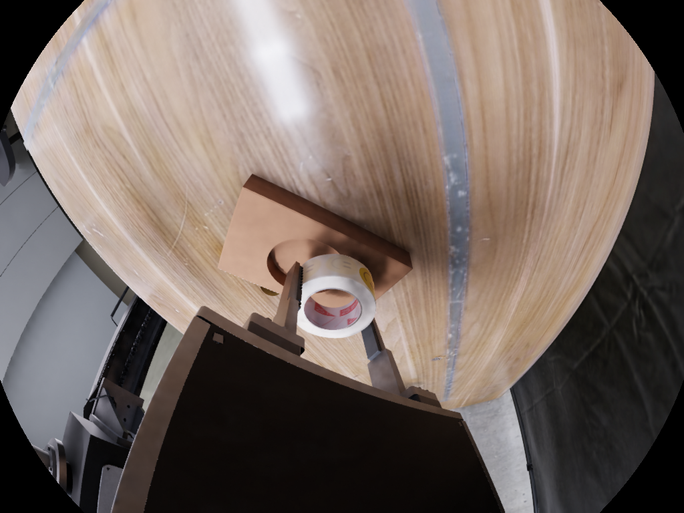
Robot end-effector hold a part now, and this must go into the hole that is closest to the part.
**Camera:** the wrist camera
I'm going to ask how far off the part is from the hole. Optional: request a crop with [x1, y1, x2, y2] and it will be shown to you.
[210, 140, 480, 410]
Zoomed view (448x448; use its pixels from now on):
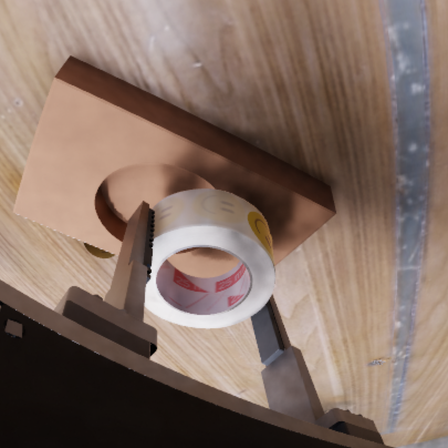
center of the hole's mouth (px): (159, 213)
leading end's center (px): (206, 242)
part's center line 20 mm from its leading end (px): (204, 269)
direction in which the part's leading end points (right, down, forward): [0.01, -0.53, 0.85]
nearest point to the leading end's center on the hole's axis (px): (155, 237)
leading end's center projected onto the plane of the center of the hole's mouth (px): (207, 219)
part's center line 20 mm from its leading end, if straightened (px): (203, 275)
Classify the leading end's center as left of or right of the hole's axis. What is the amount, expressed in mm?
26 mm right
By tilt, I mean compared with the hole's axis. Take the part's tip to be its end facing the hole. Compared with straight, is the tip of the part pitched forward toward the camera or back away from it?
The tip is pitched back away from the camera.
